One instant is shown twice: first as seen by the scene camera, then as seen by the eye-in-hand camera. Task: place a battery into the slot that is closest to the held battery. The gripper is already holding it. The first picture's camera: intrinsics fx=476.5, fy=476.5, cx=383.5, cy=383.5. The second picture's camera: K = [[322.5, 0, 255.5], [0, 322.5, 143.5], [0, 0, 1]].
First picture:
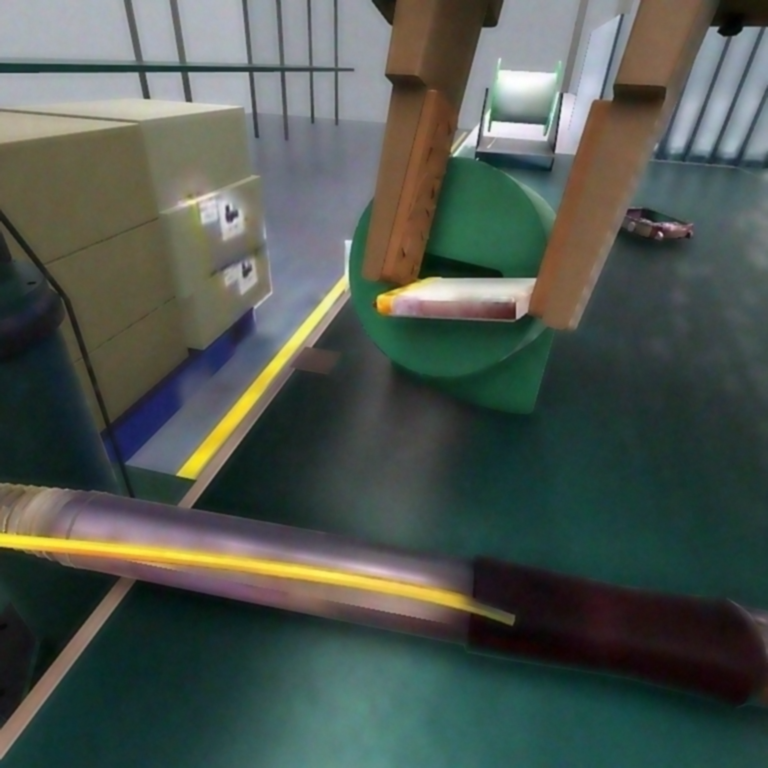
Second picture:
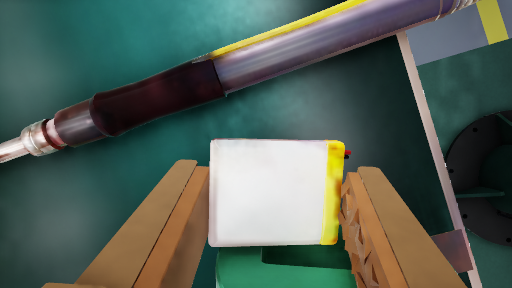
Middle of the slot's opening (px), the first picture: (437, 273)
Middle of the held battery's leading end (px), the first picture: (485, 285)
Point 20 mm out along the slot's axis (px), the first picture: (395, 274)
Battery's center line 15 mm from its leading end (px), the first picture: (457, 305)
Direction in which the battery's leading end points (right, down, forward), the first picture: [0.52, -0.40, 0.76]
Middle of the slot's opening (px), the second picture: (332, 257)
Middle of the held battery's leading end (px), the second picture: (273, 244)
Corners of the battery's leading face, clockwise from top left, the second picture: (208, 242), (331, 239), (339, 245), (208, 249)
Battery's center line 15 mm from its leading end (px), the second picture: (276, 173)
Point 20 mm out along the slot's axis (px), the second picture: (340, 167)
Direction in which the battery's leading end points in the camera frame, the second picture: [-0.03, 1.00, 0.06]
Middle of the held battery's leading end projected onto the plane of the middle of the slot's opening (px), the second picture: (273, 253)
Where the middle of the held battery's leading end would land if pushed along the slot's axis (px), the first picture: (488, 285)

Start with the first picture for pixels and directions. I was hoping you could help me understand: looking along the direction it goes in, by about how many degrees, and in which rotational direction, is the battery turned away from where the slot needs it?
13° counterclockwise

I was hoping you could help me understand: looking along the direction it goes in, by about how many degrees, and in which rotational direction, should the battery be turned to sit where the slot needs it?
13° clockwise

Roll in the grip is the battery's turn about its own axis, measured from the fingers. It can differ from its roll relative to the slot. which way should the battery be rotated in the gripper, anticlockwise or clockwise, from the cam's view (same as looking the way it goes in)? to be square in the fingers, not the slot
clockwise

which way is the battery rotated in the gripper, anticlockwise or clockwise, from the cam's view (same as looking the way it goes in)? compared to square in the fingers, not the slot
anticlockwise

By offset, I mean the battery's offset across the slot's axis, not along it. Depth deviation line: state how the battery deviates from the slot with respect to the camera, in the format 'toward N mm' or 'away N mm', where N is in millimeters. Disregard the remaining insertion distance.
toward 11.9 mm

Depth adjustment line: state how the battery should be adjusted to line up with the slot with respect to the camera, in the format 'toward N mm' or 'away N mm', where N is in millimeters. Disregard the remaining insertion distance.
away 11.9 mm

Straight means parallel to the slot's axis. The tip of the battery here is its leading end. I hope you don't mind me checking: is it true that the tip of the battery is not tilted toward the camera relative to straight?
No

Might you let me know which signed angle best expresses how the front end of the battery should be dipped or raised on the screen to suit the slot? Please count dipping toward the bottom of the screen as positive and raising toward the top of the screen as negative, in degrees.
+12°

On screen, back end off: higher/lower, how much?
Lower, 12°

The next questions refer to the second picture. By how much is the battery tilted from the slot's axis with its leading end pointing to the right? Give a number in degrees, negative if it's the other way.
1
